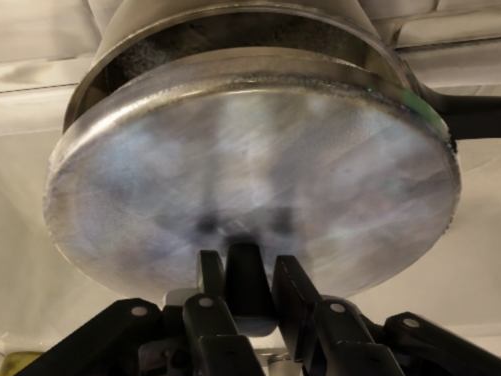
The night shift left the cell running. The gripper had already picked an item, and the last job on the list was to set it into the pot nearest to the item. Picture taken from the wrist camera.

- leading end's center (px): (240, 193)
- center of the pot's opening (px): (236, 164)
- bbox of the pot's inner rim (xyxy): [68, 10, 413, 245]
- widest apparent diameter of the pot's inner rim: 346 px
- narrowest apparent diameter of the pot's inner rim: 231 px
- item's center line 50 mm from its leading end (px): (246, 302)
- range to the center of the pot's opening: 22.0 cm
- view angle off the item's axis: 53 degrees
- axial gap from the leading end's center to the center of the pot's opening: 25.1 mm
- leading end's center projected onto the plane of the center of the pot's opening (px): (237, 148)
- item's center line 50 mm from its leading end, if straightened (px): (246, 304)
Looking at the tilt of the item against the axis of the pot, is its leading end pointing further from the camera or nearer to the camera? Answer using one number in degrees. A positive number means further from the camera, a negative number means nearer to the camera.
1
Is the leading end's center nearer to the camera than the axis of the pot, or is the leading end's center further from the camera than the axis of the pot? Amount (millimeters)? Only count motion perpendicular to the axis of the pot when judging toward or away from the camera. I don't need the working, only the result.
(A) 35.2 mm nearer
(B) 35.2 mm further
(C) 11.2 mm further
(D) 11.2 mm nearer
D
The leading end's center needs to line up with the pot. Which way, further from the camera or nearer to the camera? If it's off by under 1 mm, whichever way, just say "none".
further
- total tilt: 1 degree
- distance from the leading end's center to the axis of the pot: 11.2 mm
